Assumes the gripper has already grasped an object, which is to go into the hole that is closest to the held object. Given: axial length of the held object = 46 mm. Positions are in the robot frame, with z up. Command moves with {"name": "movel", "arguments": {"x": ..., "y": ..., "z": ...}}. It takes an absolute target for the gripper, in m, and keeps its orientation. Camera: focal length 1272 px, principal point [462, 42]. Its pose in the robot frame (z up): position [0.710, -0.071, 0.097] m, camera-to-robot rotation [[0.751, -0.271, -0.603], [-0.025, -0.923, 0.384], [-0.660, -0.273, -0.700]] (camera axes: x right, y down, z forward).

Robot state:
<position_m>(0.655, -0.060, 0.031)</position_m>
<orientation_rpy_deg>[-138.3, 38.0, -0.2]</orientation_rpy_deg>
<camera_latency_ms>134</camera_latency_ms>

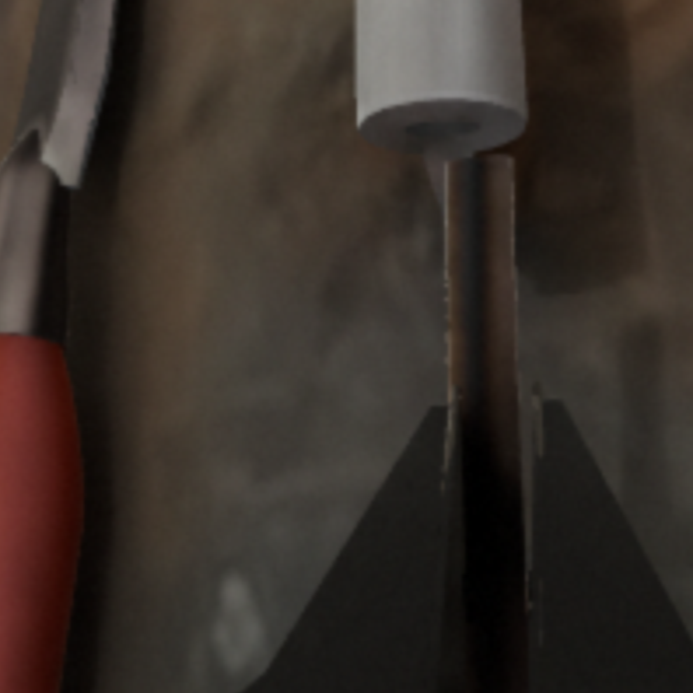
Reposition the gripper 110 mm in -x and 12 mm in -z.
{"name": "movel", "arguments": {"x": 0.545, "y": -0.060, "z": 0.019}}
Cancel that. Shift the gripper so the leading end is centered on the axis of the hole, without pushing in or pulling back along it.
{"name": "movel", "arguments": {"x": 0.649, "y": -0.060, "z": 0.028}}
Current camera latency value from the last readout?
134 ms
